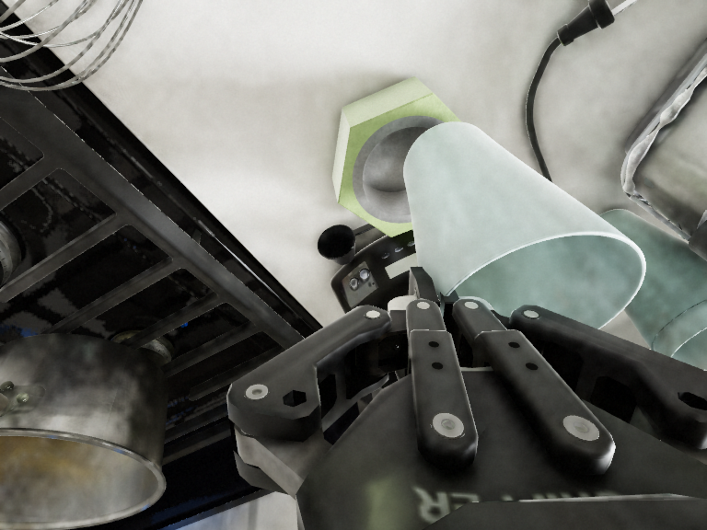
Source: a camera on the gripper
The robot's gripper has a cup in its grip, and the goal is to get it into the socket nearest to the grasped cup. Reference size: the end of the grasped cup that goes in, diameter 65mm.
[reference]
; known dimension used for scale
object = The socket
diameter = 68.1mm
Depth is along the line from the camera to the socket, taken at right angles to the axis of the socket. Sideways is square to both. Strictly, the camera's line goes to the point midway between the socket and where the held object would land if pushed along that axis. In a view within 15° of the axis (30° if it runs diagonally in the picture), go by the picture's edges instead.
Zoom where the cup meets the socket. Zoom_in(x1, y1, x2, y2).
zoom_in(270, 40, 610, 380)
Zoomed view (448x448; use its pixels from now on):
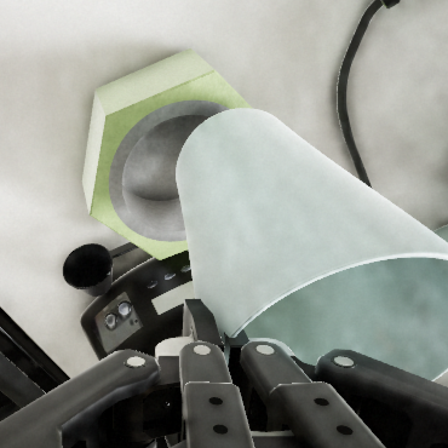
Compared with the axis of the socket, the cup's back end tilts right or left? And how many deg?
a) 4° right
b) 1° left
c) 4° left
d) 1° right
c
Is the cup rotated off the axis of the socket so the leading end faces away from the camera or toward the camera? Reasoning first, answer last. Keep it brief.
If it were straight, the cup would be seen about 33° from end-on
It's seen about 35° from end-on
Its back end leans 35 - 33 = 2° away from the camera, so its leading end points toward the camera
Final answer: toward
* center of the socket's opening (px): (183,178)
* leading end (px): (230,161)
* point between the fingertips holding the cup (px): (202,323)
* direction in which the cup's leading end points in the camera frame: [-0.11, -0.70, 0.70]
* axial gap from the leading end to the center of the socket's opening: 11.1 mm
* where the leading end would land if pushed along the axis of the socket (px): (223,152)
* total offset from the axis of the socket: 24.3 mm
